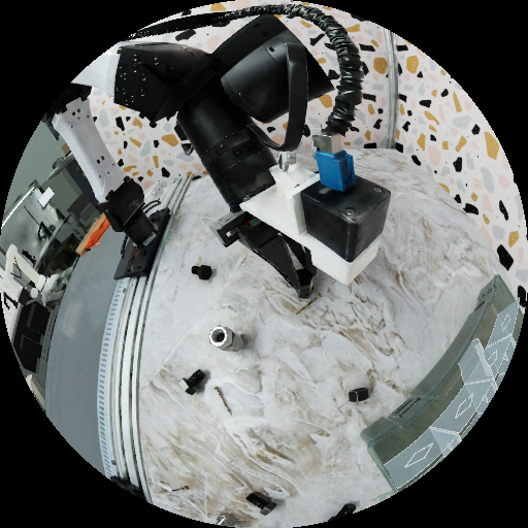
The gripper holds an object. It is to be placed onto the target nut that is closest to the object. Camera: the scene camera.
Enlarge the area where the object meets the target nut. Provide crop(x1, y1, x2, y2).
crop(250, 210, 360, 320)
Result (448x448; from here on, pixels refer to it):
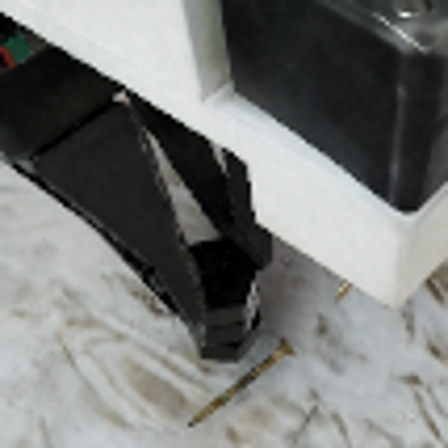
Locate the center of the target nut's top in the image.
(217, 294)
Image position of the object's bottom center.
(216, 292)
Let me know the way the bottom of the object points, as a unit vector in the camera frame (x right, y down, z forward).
[0.19, 0.51, 0.84]
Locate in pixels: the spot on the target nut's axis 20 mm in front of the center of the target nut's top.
(215, 257)
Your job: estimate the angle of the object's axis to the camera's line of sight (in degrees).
25°
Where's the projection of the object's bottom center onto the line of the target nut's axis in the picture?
(217, 289)
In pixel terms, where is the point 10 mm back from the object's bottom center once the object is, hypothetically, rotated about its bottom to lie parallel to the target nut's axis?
(215, 274)
